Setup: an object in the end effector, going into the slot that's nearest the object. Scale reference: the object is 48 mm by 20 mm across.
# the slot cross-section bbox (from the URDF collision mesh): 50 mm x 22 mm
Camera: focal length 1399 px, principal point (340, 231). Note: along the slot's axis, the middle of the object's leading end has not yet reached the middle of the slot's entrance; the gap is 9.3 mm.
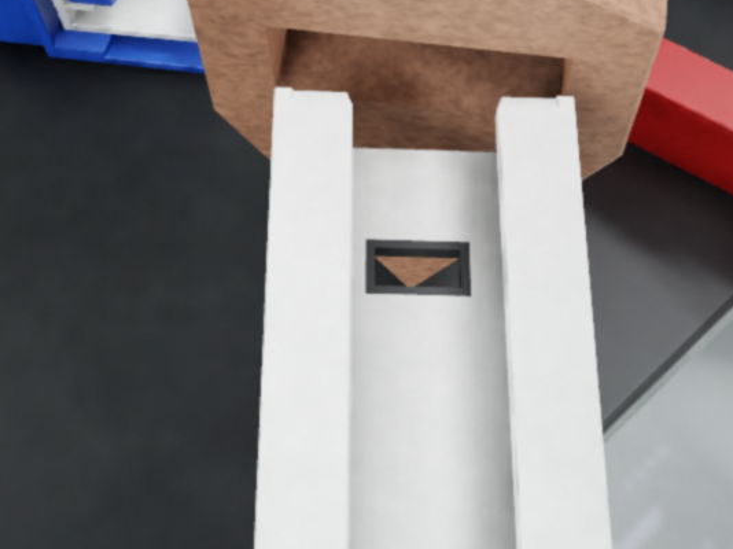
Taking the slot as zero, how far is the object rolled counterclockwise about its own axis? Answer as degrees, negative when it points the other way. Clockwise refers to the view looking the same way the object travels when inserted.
-3.4
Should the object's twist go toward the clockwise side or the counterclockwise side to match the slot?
counterclockwise
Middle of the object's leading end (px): (419, 125)
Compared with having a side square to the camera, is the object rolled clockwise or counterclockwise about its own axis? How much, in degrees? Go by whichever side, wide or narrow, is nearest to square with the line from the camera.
Clockwise, 5.4°
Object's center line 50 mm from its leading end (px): (424, 405)
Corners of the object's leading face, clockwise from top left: (274, 85), (574, 94), (553, 161), (275, 153)
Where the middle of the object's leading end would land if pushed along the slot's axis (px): (426, 76)
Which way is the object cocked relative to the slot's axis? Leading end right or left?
Left
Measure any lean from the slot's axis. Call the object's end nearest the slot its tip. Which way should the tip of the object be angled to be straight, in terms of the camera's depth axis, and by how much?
Toward the camera, 6.9°
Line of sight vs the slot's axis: 60.7°
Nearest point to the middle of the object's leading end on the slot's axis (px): (410, 124)
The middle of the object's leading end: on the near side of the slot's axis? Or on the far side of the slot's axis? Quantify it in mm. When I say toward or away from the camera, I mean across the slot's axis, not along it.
Near side, 0.2 mm
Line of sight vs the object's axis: 56.1°
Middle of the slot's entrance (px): (417, 76)
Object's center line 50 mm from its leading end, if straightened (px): (379, 415)
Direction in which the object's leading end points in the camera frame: [0.01, -0.87, 0.49]
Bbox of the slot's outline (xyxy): [265, 26, 573, 122]
